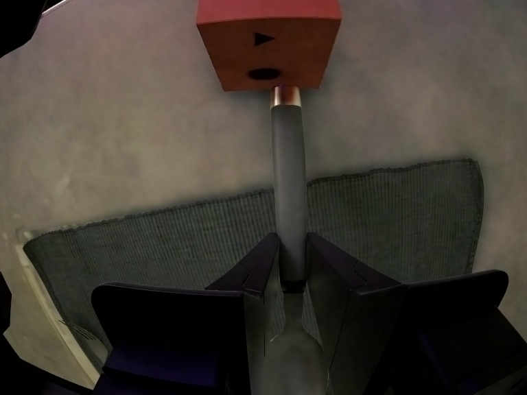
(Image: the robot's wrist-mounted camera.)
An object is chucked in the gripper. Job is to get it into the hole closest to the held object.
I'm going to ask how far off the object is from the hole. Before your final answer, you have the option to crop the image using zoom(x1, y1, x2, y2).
zoom(180, 60, 360, 240)
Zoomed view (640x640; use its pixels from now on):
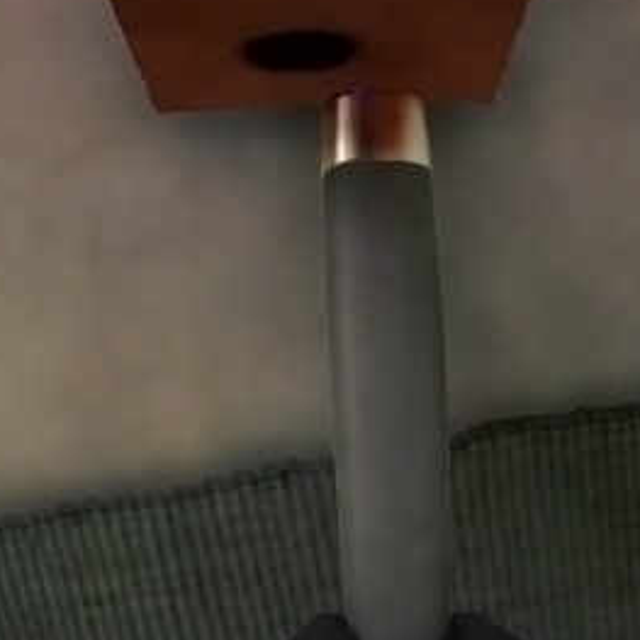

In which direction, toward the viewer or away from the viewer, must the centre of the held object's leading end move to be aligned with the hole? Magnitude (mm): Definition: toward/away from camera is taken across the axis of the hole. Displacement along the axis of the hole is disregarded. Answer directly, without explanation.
away, 0.4 mm

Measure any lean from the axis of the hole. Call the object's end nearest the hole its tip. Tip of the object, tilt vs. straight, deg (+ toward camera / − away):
-8°

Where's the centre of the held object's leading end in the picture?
(372, 104)

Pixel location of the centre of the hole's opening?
(300, 52)

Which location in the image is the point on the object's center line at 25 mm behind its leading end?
(381, 261)

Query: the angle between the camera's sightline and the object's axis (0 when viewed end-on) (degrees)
55°

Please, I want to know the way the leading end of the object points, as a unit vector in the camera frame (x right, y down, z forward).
[-0.02, -0.98, 0.21]

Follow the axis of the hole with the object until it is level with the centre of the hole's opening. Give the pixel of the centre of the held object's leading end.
(368, 48)
